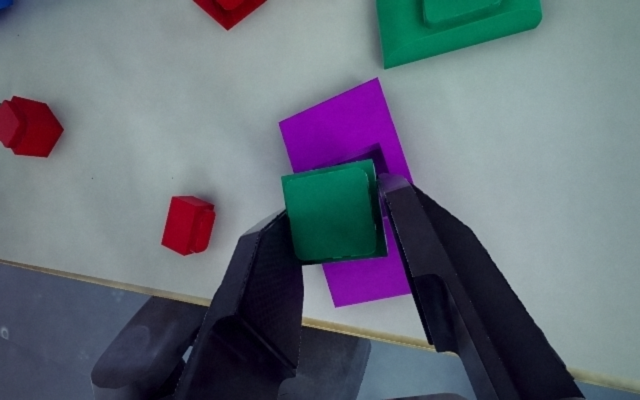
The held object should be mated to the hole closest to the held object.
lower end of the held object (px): (340, 211)
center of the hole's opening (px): (355, 189)
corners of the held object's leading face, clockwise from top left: (298, 179), (374, 165), (387, 245), (309, 254)
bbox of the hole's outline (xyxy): [311, 142, 402, 233]
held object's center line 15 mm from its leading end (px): (333, 214)
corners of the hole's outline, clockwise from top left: (311, 167), (379, 142), (402, 214), (332, 233)

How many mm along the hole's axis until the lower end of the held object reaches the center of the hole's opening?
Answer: Can't tell exactly from nearly end-on: probably 9 to 21 mm. A look from the side would settle it.
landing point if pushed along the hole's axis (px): (348, 209)

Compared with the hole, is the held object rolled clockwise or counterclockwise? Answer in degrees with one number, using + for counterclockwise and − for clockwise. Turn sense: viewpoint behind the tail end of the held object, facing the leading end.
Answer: -8.5

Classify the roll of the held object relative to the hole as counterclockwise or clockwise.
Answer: clockwise

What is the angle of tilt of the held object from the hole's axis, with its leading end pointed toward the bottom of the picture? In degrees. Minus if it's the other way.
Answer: 1.4

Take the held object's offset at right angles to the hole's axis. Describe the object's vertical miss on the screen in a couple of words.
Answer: Too far down

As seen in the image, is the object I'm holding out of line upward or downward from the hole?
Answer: downward

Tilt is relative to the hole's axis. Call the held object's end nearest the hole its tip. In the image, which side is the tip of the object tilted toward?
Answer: Left

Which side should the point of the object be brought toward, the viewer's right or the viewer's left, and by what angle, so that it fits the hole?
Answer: The viewer's right, 4.4°

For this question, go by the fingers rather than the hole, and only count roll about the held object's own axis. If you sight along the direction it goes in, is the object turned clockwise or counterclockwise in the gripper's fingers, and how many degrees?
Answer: Clockwise, 7.6 degrees
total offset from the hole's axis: 9.2 mm
